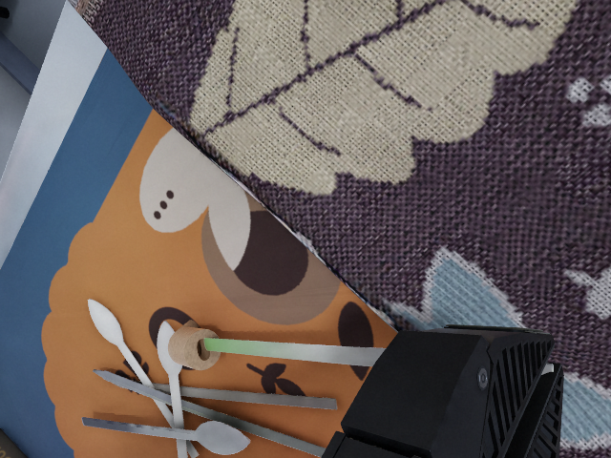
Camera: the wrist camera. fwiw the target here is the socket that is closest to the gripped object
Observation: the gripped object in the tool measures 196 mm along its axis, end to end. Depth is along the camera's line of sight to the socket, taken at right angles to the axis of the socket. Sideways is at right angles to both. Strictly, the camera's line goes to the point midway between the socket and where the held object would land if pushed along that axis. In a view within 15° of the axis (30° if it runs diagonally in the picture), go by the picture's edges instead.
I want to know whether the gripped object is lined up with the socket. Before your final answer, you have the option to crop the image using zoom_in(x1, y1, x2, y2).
zoom_in(170, 290, 270, 390)
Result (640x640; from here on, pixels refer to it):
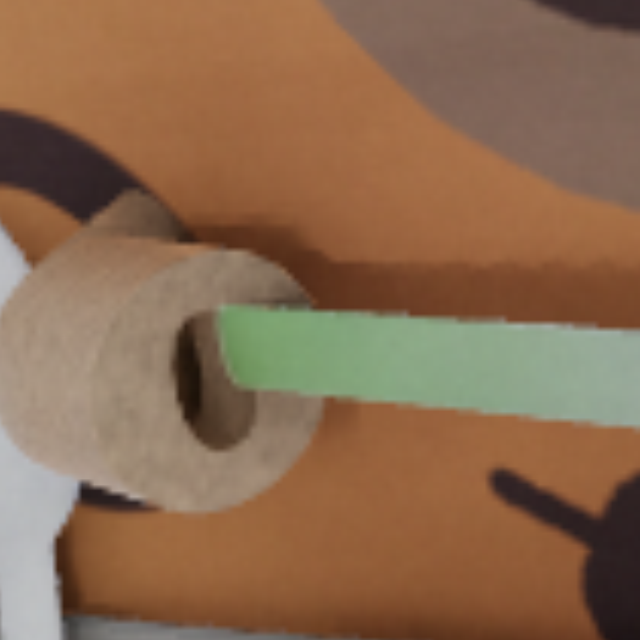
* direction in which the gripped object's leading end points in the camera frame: [-0.73, 0.15, 0.67]
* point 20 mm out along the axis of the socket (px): [295, 399]

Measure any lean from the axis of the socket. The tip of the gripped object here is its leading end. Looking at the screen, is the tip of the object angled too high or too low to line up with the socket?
Too low

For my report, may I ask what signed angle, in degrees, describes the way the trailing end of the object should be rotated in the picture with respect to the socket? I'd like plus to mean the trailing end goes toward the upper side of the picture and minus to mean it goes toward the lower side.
-4°

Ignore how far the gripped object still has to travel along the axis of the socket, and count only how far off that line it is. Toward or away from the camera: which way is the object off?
Toward the camera

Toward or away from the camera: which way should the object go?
Away from the camera
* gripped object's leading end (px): [230, 345]
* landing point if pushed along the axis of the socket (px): [204, 340]
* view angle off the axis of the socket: 23°
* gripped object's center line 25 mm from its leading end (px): [379, 356]

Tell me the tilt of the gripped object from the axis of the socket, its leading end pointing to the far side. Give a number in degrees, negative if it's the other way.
-10
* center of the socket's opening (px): [213, 380]
